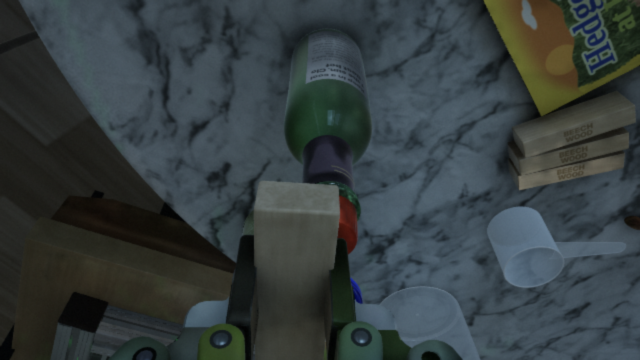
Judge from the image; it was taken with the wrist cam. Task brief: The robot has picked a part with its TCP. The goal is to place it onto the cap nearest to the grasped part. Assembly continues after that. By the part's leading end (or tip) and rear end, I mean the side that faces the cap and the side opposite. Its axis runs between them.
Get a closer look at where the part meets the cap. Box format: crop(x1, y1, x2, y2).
crop(170, 130, 400, 360)
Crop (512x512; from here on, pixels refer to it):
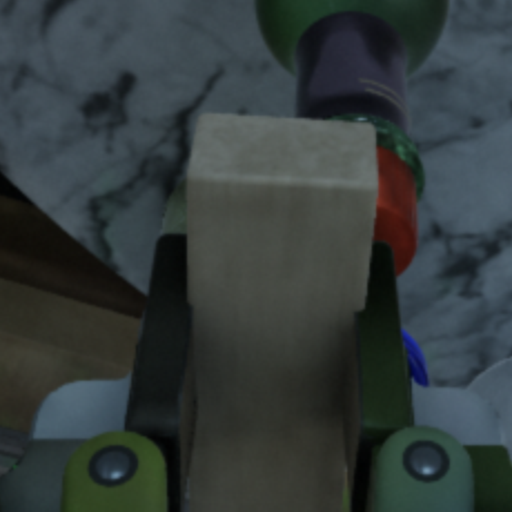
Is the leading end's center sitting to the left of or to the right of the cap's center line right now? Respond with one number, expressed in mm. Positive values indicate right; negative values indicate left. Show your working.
Leading end at (277,307), cap at (355,247)
Gap along the axis ≈ 22.2 mm
Pushed straight on, it lands at (282,213)
Its miss has a component of 73.1 px left
Scale that way ≈ 5.6 px/mm
Offset = 73.1 / 5.6 = 13.1 mm
Answer: -13.1
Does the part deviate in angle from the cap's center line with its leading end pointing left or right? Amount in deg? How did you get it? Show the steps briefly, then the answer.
Leading end at (277,307)
10 mm back along its center line: (275,353)
If it were straight, that would be at (274,355)
The difference has a component of 1.2 px right
At about 6.55 px/mm, that's 1.2 / 6.55 = 0.2 mm
Its rear end leans asin(0.2 / 10) = 1° that way, so its leading end points left
Answer: 1 degree left
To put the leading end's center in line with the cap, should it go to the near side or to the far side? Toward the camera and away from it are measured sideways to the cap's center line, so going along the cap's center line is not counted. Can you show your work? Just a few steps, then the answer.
Leading end at (277,307), cap at (355,247)
Gap along the axis ≈ 22.2 mm
Pushed straight on, it lands at (282,213)
Its miss has a component of 32.3 px to the near side
Scale that way ≈ 4.13 px/mm
Offset = 32.3 / 4.13 = 7.8 mm
Answer: far side
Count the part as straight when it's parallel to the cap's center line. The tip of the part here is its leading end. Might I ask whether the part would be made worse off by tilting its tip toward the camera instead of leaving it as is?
No
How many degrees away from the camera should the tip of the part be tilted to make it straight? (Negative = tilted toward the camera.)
-3°
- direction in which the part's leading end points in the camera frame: [-0.02, -0.56, 0.83]
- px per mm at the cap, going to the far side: 4.0
